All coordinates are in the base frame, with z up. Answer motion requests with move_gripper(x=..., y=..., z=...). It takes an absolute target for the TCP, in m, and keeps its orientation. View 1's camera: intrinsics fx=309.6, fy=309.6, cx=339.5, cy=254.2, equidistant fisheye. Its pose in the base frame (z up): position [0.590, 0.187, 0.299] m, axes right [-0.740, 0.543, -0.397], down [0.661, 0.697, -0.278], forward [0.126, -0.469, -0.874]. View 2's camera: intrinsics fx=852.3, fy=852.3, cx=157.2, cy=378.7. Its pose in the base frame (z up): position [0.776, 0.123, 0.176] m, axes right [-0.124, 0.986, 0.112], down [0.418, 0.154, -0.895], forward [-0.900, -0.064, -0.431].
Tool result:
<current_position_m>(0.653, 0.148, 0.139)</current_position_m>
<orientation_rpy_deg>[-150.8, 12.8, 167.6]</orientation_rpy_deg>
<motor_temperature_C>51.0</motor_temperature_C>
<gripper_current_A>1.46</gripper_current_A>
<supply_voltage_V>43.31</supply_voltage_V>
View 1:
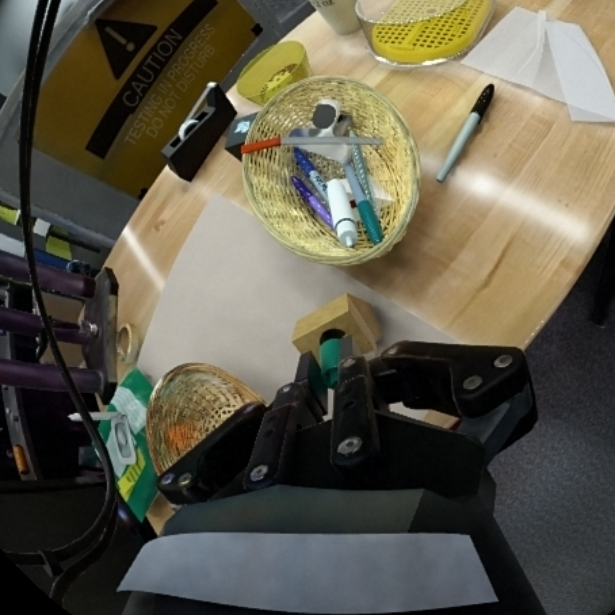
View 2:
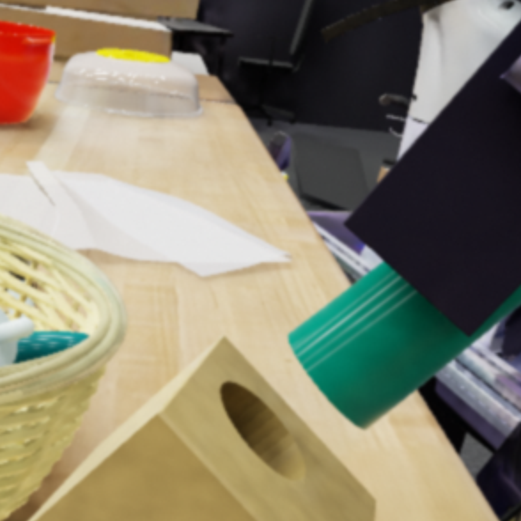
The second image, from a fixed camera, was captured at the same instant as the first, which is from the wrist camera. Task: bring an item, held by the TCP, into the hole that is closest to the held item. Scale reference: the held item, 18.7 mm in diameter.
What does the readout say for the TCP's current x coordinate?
0.653 m

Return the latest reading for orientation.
[-150.8, 12.8, 167.6]

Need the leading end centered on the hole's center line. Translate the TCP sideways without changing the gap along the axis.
move_gripper(x=0.653, y=0.148, z=0.139)
